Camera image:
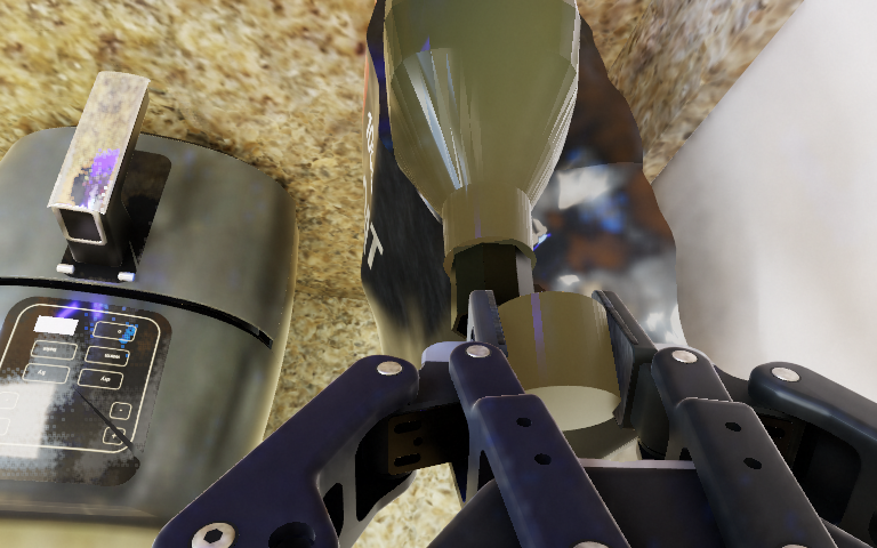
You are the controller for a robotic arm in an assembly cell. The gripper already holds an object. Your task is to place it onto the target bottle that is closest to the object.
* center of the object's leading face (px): (545, 320)
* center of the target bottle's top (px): (494, 325)
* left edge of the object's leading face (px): (487, 324)
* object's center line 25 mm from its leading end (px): (555, 408)
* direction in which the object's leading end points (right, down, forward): [0.01, -0.83, 0.55]
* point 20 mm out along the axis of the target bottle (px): (498, 387)
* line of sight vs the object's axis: 61.6 degrees
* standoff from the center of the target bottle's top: 8.5 mm
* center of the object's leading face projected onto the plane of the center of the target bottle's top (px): (542, 294)
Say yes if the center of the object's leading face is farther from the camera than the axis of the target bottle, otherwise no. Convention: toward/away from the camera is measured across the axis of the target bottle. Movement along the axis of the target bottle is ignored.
no
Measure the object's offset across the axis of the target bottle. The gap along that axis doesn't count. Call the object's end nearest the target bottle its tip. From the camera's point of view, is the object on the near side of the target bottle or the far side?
The near side.
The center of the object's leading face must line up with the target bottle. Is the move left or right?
left
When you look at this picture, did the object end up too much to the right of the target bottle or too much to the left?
right
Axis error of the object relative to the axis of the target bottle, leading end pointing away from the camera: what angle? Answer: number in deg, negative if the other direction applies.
0.6
